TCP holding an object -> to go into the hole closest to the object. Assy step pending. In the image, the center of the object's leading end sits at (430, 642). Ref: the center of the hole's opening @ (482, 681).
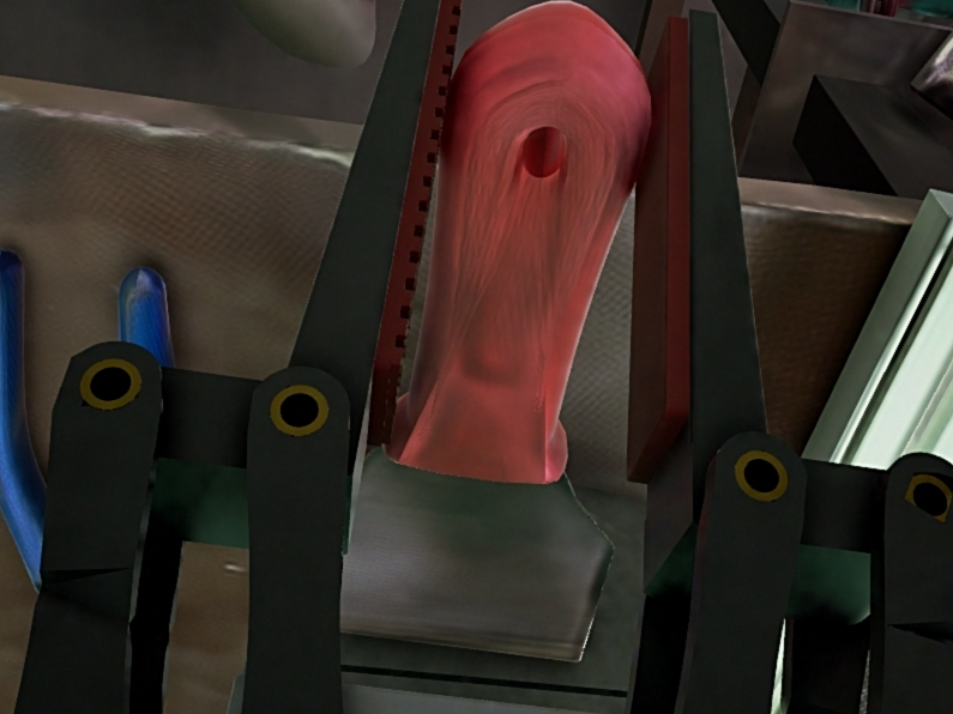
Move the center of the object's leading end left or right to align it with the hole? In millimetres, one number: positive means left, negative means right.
-16
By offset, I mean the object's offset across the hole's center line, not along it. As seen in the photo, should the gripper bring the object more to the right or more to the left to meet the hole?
It should bring it more to the right.
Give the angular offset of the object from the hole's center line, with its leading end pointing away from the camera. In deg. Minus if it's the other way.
-0.7
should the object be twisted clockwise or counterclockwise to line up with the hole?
counterclockwise
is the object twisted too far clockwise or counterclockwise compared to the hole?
clockwise
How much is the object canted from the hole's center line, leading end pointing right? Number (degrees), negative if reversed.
0.4
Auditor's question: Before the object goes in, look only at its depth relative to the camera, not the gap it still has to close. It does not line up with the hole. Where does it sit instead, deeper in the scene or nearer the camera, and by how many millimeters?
Deeper in the scene, 6 mm
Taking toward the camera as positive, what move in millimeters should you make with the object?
6 mm
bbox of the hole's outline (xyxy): [325, 665, 633, 696]
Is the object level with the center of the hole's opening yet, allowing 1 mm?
yes
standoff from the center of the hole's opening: 1 mm
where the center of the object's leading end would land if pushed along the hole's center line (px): (430, 643)
